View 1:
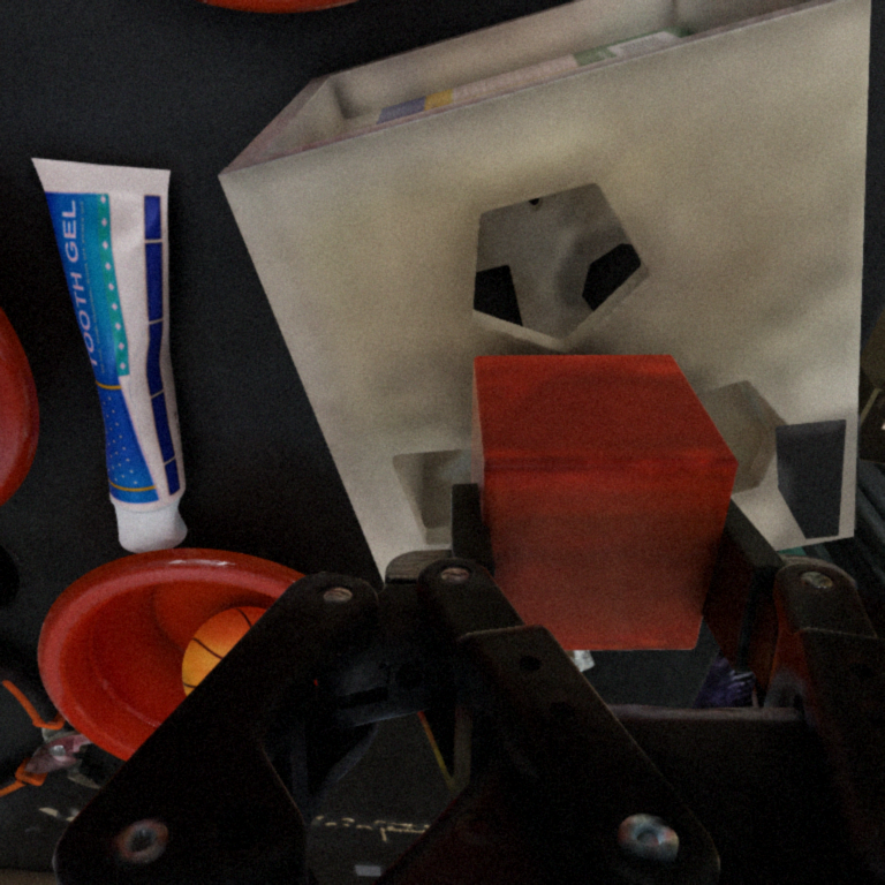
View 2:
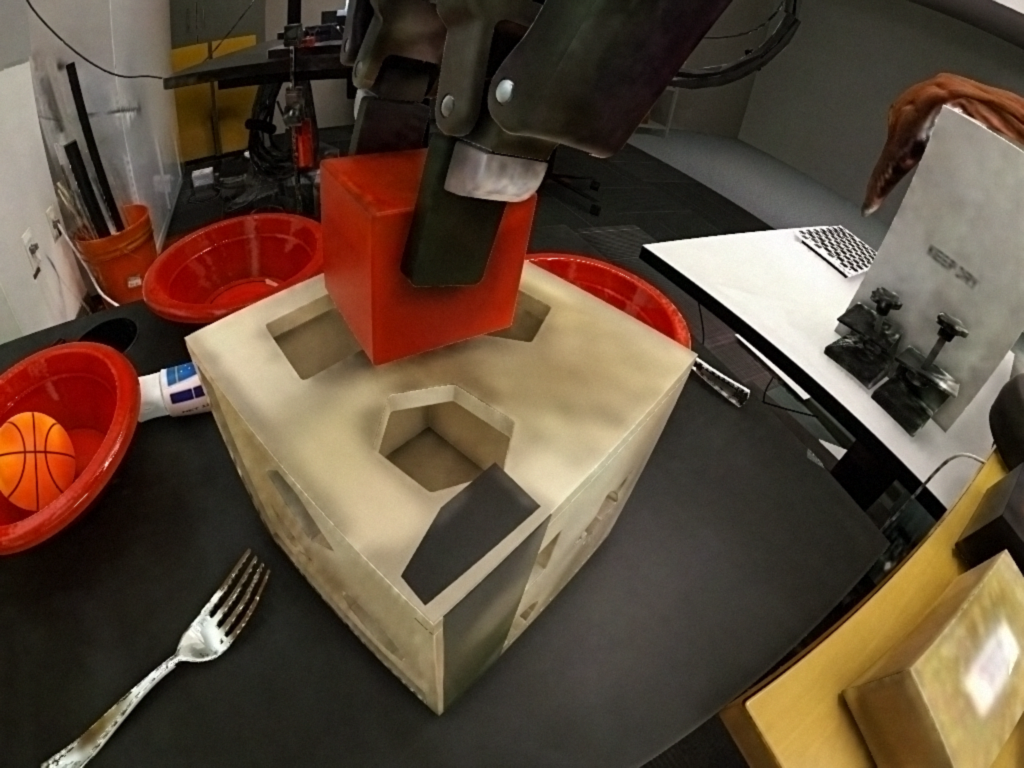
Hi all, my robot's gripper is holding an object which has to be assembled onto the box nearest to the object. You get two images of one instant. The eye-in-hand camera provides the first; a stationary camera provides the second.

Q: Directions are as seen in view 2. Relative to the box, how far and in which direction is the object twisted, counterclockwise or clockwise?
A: It's twisted 15° clockwise.
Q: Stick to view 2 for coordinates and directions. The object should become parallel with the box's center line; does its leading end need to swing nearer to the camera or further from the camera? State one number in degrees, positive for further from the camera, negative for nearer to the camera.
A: 0
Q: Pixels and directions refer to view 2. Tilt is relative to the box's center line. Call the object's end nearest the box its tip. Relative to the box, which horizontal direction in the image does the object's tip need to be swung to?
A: Right
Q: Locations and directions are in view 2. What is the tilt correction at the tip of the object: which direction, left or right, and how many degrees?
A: Right, 2°
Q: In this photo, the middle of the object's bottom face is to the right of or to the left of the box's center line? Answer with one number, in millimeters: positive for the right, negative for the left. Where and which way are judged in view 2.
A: -10
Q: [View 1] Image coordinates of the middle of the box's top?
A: [580, 381]
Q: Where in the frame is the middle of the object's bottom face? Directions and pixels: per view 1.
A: [564, 441]
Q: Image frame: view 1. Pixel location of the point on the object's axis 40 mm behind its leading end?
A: [594, 545]
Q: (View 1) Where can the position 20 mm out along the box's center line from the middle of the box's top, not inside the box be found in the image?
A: [592, 423]
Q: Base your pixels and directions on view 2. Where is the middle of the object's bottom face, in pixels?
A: [414, 306]
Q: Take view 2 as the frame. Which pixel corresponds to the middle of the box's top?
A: [443, 341]
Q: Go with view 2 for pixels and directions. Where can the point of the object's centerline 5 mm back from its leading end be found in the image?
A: [415, 293]
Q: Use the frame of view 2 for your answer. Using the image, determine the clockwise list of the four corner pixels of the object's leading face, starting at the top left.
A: [324, 288], [444, 261], [512, 327], [374, 369]
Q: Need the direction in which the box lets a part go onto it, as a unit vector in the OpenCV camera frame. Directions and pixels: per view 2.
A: [-0.12, 0.73, 0.68]
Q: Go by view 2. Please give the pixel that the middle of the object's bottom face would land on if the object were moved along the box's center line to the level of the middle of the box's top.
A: [414, 341]
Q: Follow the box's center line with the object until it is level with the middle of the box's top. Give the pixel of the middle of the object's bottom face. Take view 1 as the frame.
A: [557, 411]
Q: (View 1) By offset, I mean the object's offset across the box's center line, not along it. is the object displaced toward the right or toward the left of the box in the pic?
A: toward the left
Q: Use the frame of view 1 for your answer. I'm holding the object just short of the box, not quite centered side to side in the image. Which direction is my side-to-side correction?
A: Rightward.
